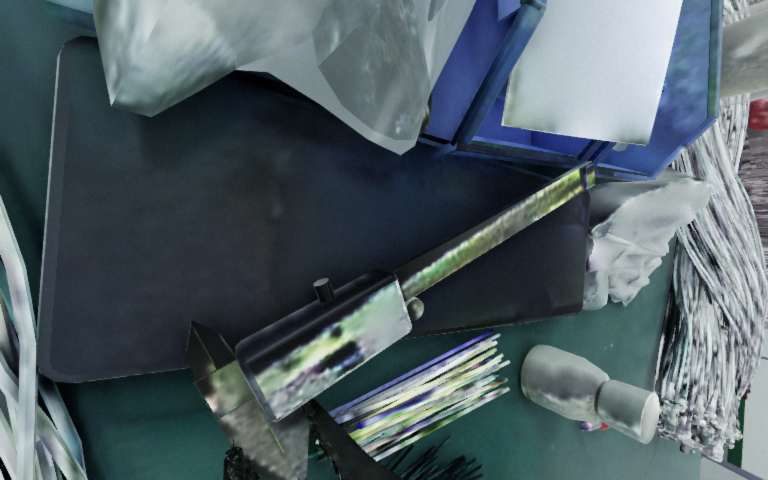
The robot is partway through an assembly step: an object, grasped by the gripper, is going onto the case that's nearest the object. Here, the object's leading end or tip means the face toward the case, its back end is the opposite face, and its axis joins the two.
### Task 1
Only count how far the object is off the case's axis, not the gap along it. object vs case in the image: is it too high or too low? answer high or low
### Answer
low
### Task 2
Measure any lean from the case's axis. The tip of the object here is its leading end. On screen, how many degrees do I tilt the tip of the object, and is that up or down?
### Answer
5°, down
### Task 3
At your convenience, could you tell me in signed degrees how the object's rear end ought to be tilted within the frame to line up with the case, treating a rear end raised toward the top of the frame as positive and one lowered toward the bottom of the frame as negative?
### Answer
+5°
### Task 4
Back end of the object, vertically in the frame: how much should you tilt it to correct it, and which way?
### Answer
5°, up
